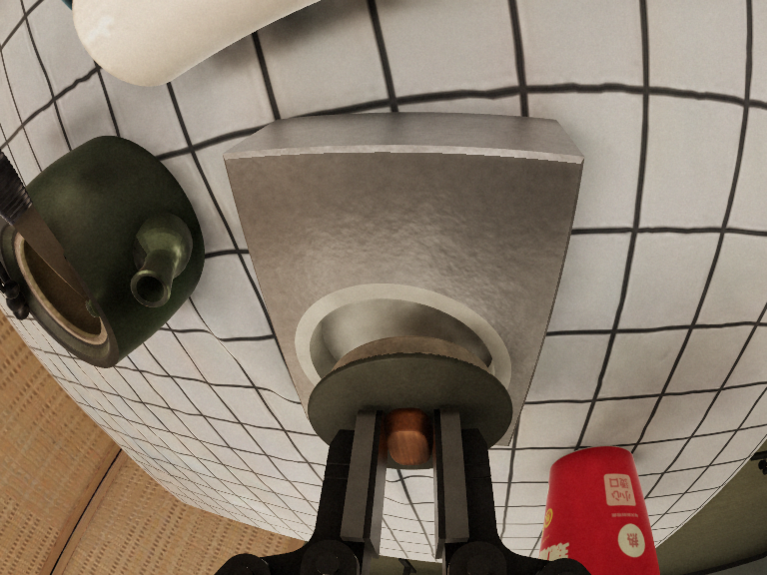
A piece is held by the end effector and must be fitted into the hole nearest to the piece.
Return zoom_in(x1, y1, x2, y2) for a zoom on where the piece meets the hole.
zoom_in(100, 120, 530, 550)
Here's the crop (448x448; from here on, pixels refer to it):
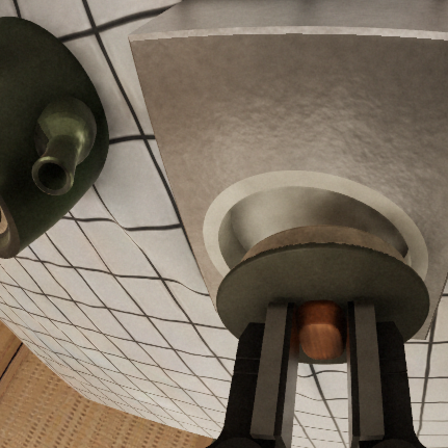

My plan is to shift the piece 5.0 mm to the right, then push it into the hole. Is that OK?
Not yet. That move goes the wrong way. Tilt the piece's back end 8° to the left and 2° further from the camera, pivoting on its leading end. Move the piece 5.0 mm to the left. Then slide it straight in.

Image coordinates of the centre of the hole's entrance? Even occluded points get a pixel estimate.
(311, 262)

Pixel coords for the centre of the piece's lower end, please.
(323, 283)

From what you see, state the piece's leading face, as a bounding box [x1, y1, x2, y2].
[237, 222, 409, 327]

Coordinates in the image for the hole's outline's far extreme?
(301, 312)

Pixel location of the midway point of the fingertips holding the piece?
(321, 341)

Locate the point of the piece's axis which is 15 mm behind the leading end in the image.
(322, 325)

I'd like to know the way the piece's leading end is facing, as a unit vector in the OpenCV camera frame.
[0.06, -0.61, 0.79]

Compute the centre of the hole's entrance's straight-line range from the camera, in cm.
12.9 cm

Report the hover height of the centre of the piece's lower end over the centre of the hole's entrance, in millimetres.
7.6 mm

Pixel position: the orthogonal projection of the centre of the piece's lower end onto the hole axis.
(307, 281)

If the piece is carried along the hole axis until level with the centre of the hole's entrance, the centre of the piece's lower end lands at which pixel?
(327, 264)
